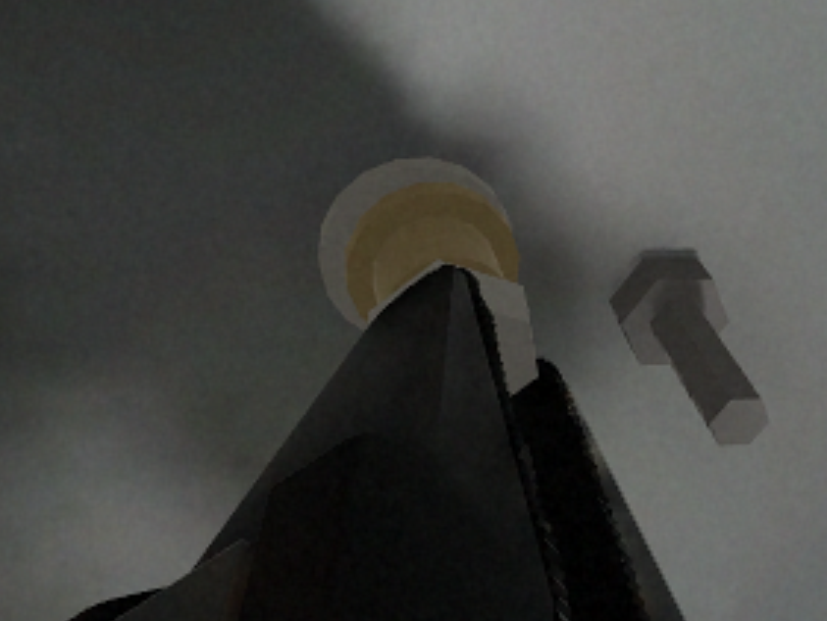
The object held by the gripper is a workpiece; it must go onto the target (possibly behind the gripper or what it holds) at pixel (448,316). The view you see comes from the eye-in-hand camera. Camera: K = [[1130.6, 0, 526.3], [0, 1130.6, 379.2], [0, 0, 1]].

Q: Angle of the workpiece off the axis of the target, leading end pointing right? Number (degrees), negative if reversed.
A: +8
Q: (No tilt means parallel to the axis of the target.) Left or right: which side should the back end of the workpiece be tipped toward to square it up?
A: Right
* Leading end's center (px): (454, 336)
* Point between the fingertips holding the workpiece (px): (472, 316)
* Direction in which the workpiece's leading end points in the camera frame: [-0.08, -0.57, 0.82]
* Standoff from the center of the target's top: 2.1 mm
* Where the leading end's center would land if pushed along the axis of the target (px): (449, 321)
